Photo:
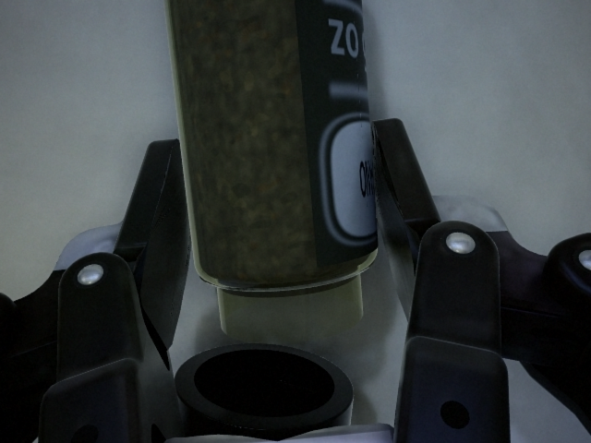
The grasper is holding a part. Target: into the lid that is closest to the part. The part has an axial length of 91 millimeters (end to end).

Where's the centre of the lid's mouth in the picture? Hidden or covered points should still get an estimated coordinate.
(265, 378)

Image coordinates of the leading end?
(292, 316)

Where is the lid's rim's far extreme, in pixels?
(269, 349)

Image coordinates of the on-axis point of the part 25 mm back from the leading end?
(282, 215)

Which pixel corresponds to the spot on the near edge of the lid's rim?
(259, 416)

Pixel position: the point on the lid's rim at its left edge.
(194, 371)

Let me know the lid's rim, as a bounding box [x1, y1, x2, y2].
[193, 349, 334, 417]

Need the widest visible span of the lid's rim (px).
141 px

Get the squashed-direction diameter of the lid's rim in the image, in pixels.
67 px

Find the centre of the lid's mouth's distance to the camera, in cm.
12.5 cm

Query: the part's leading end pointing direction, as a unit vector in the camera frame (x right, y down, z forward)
[0.09, 0.99, 0.13]

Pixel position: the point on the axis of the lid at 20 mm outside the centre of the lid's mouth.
(272, 301)

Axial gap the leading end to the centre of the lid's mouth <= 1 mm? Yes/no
No

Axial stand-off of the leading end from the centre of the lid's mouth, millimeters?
16.9 mm

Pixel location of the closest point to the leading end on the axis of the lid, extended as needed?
(271, 313)

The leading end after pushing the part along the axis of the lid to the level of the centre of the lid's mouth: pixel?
(285, 381)

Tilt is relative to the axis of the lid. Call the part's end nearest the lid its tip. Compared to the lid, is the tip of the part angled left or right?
Right.

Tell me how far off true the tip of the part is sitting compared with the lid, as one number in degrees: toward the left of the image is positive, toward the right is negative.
-10.5°
